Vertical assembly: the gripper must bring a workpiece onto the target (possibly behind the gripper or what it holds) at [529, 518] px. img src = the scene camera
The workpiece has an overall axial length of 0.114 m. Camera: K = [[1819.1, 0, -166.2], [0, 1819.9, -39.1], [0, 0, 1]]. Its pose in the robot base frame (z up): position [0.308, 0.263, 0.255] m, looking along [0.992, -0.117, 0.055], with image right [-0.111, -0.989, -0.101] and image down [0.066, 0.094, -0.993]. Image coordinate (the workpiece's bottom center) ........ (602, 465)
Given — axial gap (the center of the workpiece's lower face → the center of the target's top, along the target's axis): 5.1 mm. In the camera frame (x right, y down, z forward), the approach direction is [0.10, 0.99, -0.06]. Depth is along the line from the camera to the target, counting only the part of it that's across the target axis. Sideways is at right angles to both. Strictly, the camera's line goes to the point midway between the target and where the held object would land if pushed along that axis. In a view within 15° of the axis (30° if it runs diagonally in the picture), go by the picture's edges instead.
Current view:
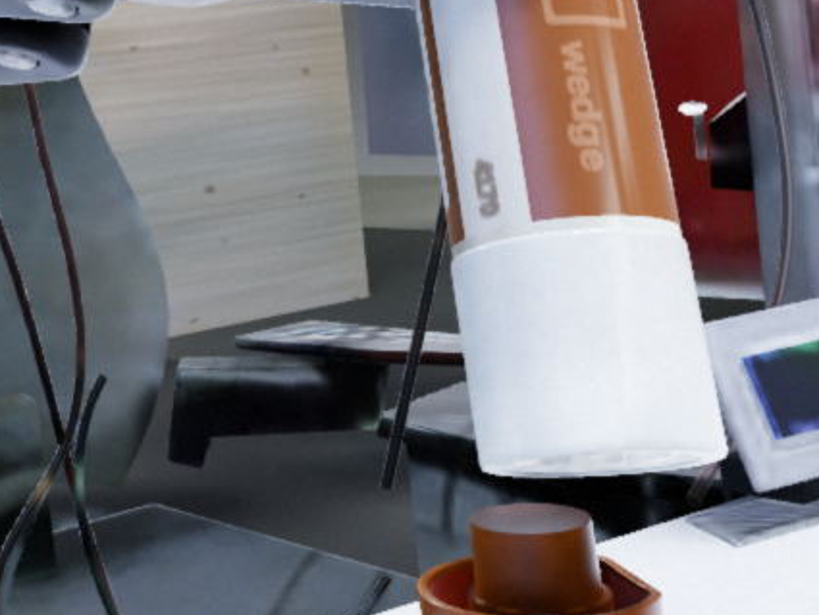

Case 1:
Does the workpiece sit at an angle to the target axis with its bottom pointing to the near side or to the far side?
Near side
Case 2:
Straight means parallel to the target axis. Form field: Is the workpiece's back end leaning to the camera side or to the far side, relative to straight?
The back end leans 19° to the far side.
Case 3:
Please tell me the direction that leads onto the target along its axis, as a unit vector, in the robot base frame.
[0.00, 0.00, -1.00]
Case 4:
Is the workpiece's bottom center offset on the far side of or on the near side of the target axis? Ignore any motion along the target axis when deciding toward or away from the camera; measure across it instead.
Near side
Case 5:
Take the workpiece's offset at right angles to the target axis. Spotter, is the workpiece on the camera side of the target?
Yes
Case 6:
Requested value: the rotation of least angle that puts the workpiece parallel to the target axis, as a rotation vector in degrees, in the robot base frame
[-7, -18, 0]
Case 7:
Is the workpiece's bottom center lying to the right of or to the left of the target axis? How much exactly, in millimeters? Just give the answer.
6 mm right
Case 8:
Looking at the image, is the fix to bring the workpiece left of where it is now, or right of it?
The fix is to bring it left.
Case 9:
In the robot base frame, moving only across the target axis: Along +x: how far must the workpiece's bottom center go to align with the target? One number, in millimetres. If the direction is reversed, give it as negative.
6
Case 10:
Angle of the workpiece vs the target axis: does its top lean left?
Yes
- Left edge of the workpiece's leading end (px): (480, 471)
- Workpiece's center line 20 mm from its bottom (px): (558, 210)
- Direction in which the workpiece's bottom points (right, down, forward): [0.02, 0.93, -0.37]
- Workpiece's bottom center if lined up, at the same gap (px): (521, 454)
